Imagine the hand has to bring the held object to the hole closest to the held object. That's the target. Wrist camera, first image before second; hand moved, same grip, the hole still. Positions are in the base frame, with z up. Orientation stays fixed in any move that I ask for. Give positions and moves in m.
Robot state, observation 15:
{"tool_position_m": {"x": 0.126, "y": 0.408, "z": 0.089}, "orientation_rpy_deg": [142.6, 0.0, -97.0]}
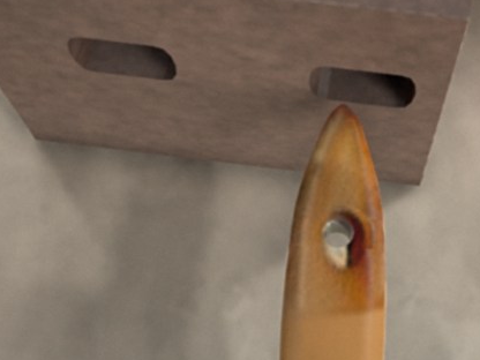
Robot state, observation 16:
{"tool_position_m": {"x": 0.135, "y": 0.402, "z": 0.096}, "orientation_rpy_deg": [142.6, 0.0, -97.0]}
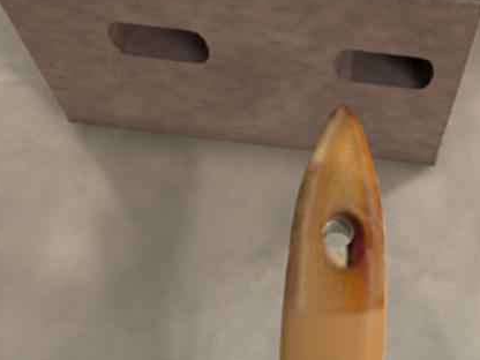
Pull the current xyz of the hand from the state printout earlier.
{"x": 0.135, "y": 0.402, "z": 0.096}

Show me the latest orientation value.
[142.6, 0.0, -97.0]

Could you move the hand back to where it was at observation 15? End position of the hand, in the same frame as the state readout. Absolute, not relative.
{"x": 0.126, "y": 0.408, "z": 0.089}
